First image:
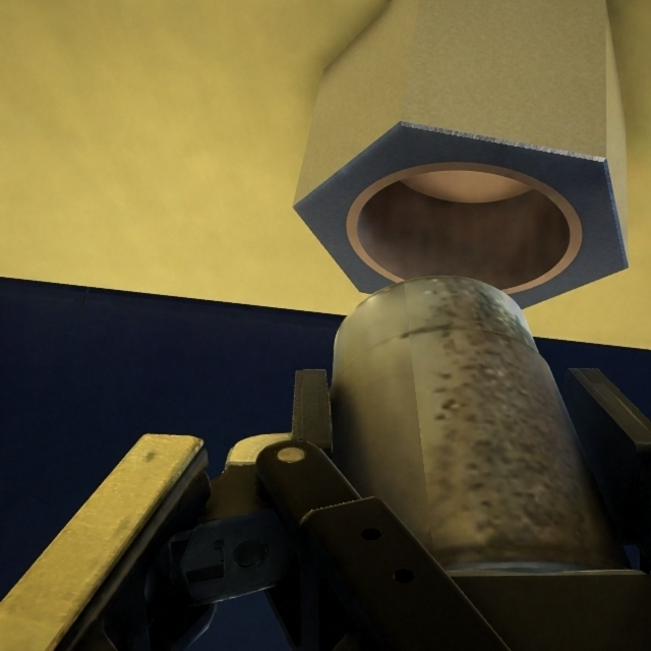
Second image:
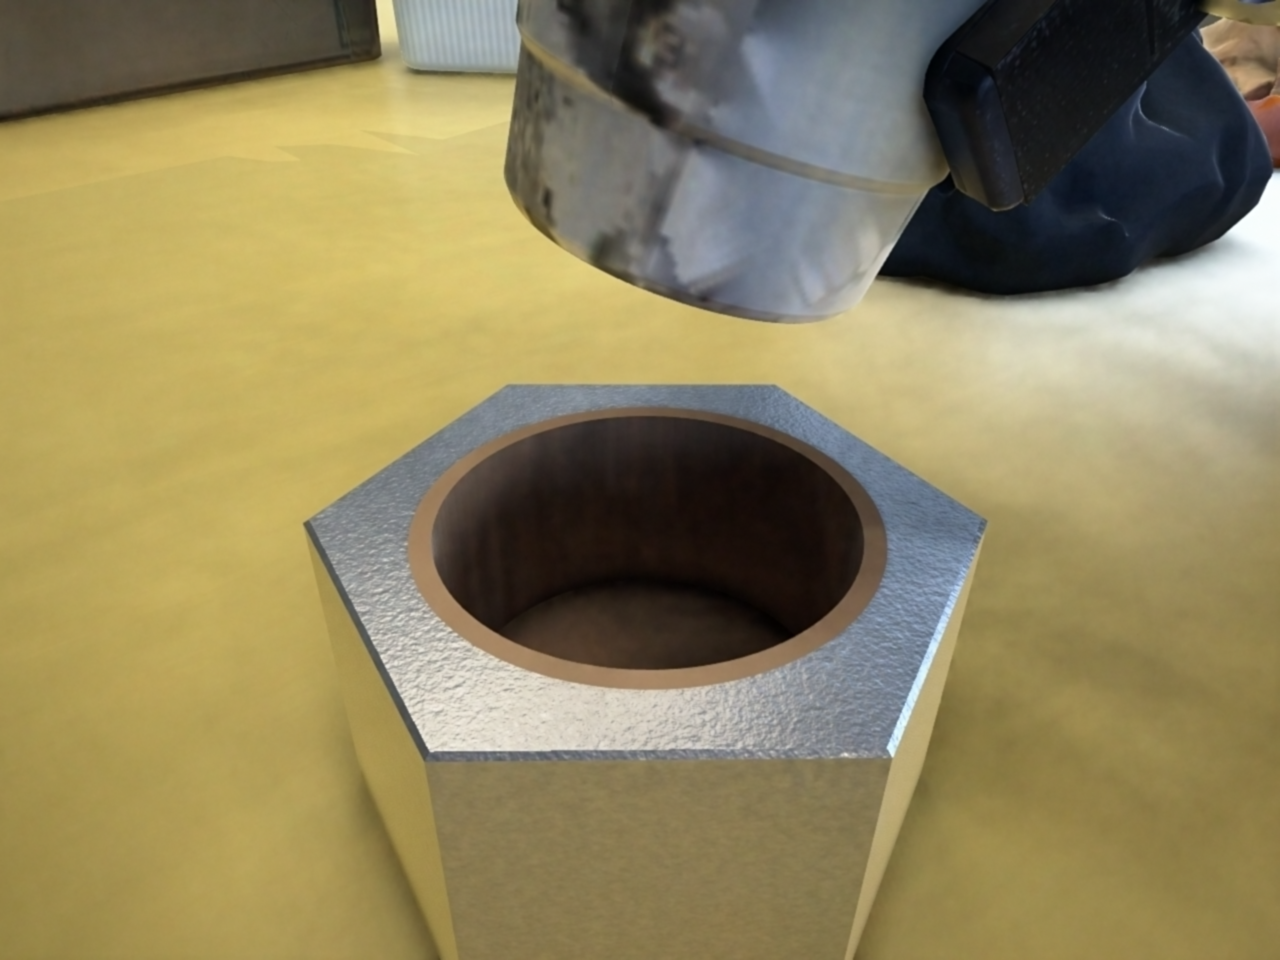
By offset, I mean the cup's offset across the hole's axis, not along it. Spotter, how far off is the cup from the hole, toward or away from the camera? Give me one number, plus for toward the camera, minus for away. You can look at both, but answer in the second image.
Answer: -11.0 mm

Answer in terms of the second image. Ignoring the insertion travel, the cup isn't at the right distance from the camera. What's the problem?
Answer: It's too far from the camera.

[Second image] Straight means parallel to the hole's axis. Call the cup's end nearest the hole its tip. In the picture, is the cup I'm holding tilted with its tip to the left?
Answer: Yes

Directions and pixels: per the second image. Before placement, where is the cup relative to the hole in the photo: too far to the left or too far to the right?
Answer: It's too far to the right.

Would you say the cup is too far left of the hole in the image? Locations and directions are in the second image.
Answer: No
